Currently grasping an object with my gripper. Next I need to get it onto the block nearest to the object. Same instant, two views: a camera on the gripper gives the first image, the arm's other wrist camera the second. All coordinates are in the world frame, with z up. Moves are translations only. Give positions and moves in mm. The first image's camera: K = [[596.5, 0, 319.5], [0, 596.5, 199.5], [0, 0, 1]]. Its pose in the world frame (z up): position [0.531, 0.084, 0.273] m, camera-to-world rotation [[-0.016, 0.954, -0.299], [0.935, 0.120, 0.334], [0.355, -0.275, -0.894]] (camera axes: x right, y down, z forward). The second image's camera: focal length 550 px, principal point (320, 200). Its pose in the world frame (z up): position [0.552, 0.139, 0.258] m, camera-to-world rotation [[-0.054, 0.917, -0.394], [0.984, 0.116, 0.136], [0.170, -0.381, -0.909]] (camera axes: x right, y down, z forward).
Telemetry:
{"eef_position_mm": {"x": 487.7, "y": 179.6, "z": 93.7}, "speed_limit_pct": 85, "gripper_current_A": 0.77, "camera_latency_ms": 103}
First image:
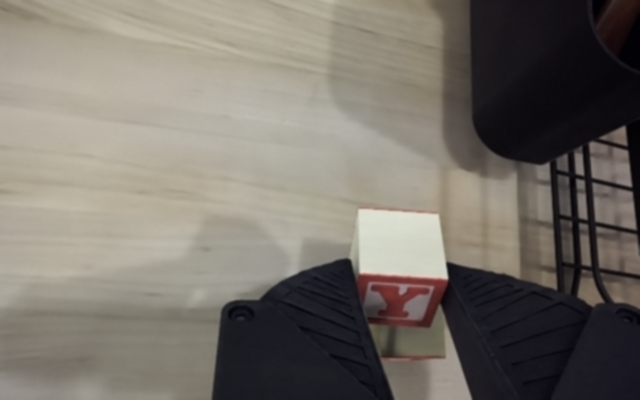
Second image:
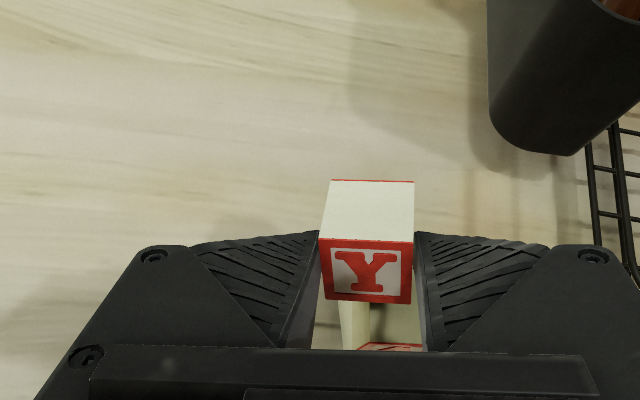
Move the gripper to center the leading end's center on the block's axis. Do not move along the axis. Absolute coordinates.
{"x": 496.2, "y": 197.1, "z": 93.7}
